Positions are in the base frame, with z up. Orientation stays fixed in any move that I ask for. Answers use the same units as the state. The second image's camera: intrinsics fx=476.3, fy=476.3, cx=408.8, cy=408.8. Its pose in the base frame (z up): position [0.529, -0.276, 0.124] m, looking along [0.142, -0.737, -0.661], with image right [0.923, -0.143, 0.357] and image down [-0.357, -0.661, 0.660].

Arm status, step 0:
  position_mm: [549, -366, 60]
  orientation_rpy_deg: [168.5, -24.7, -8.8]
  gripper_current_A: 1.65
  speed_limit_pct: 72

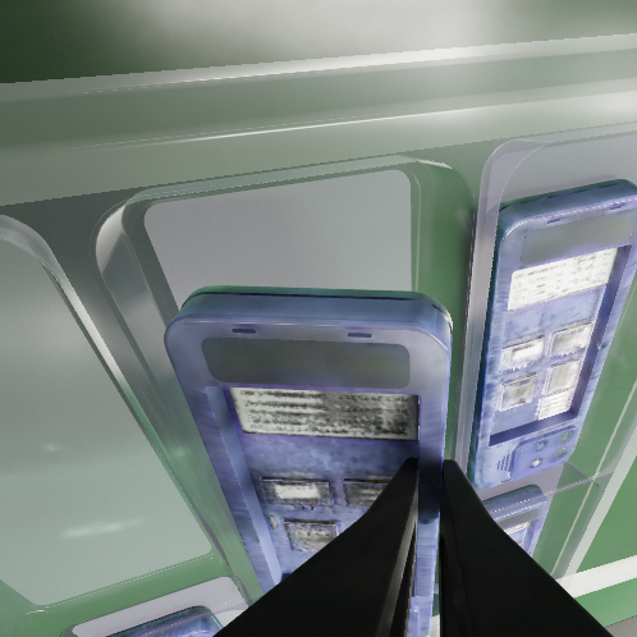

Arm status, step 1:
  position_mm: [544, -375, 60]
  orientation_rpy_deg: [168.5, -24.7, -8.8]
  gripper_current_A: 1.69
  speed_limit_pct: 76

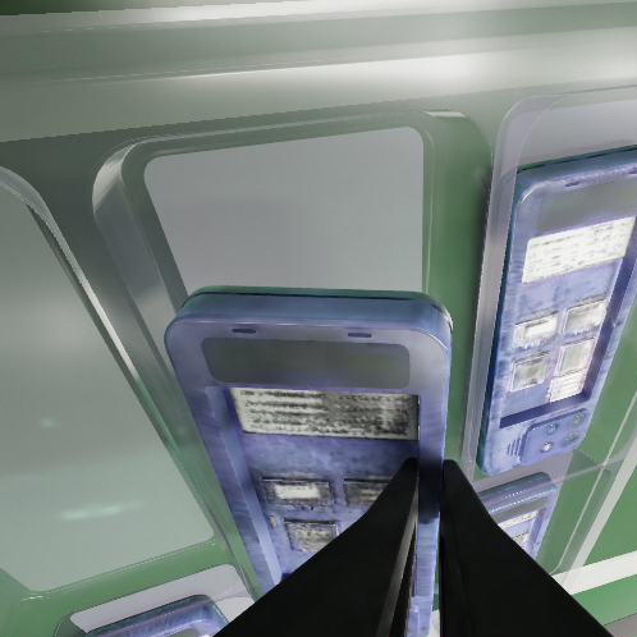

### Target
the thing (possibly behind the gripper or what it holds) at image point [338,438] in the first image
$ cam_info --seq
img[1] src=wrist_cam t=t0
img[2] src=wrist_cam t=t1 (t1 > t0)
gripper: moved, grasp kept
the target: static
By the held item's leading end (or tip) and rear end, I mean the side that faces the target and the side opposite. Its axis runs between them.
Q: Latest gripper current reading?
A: 1.69 A
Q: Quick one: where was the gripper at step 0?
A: [549, -366, 60]
